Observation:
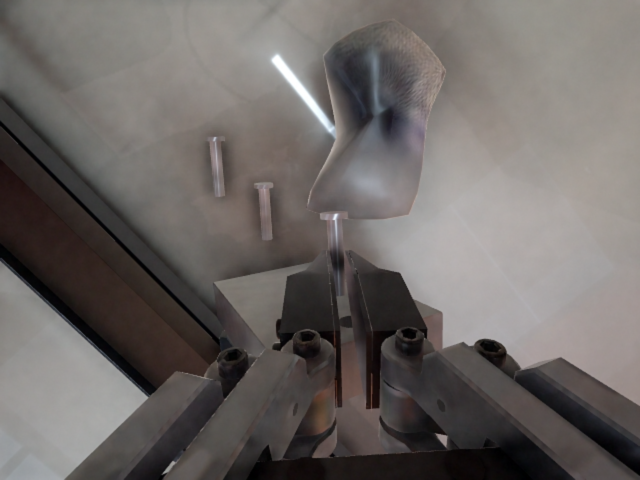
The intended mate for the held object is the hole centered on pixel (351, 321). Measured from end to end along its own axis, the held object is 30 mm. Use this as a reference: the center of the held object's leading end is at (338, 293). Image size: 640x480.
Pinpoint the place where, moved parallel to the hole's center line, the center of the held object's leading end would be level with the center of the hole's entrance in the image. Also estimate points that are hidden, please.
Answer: (339, 311)
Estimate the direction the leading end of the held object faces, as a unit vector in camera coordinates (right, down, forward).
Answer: [0.07, 0.98, 0.16]
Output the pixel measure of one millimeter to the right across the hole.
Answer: 2.9
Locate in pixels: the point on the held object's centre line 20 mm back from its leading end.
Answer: (335, 240)
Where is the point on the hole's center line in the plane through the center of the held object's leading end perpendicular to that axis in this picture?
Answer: (350, 303)
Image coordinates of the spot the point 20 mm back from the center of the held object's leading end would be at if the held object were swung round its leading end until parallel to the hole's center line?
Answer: (335, 240)
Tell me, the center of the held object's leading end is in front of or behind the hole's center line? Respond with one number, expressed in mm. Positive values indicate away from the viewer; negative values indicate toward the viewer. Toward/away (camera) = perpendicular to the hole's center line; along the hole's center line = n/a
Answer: 9.5
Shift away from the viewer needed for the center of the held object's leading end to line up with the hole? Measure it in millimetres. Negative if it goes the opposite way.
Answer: -9.5
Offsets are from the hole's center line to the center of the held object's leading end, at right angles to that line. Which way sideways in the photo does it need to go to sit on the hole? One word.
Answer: right
